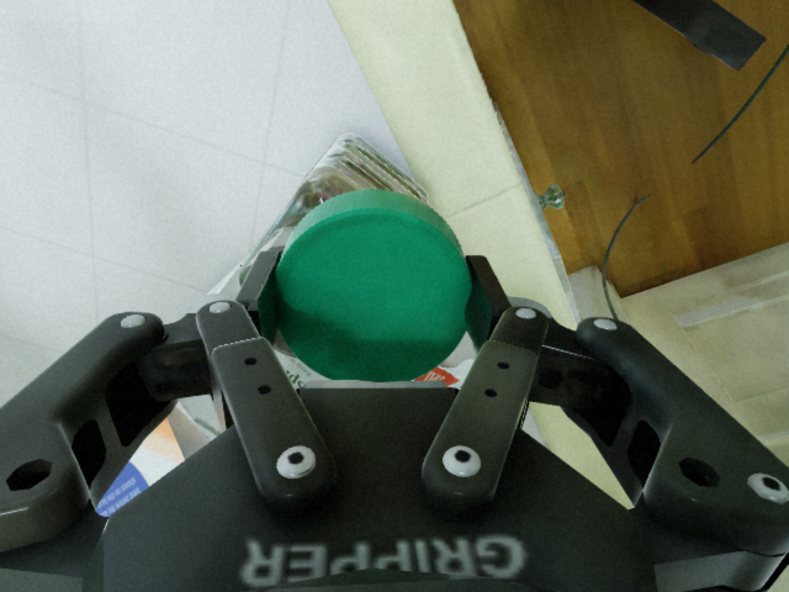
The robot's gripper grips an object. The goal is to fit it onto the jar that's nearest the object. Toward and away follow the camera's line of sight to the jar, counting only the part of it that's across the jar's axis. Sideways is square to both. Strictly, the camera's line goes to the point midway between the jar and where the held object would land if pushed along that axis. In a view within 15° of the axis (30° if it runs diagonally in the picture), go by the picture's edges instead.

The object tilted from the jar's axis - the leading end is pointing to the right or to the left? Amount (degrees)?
Left, 6°
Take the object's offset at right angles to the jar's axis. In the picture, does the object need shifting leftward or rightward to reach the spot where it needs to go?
It needs shifting leftward.
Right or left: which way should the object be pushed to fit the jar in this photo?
It should be pushed to the left.
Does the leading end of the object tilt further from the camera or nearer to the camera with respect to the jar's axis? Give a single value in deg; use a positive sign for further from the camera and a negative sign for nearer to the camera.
8
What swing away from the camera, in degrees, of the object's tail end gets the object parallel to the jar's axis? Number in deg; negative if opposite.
8
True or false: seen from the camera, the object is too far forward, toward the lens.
True
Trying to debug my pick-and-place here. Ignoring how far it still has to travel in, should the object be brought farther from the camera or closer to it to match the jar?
Farther
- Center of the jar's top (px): (311, 307)
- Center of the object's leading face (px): (374, 279)
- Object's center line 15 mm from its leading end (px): (374, 298)
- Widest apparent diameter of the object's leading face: 184 px
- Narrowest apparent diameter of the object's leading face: 166 px
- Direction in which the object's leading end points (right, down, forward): [-0.04, -0.46, 0.89]
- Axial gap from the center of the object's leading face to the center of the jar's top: 9.7 mm
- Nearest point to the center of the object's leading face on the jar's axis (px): (304, 321)
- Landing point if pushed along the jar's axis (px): (377, 266)
